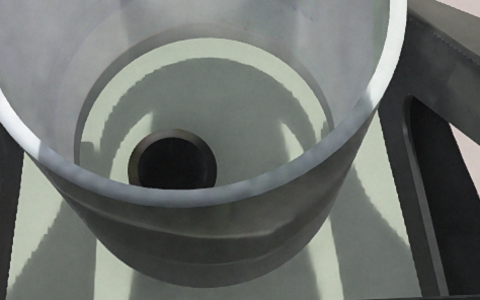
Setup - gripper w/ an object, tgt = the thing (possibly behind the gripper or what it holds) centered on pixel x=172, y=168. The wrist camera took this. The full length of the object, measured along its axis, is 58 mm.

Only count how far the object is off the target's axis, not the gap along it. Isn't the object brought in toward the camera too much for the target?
No

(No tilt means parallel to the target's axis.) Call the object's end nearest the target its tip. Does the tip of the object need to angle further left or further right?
Further left

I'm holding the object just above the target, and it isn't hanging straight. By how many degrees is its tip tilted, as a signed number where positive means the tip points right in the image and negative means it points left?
5.6°

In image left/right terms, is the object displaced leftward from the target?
No

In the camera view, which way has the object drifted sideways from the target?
To the right

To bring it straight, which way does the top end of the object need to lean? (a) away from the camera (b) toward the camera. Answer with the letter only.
a

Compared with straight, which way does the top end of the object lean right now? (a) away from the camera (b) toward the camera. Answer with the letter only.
b
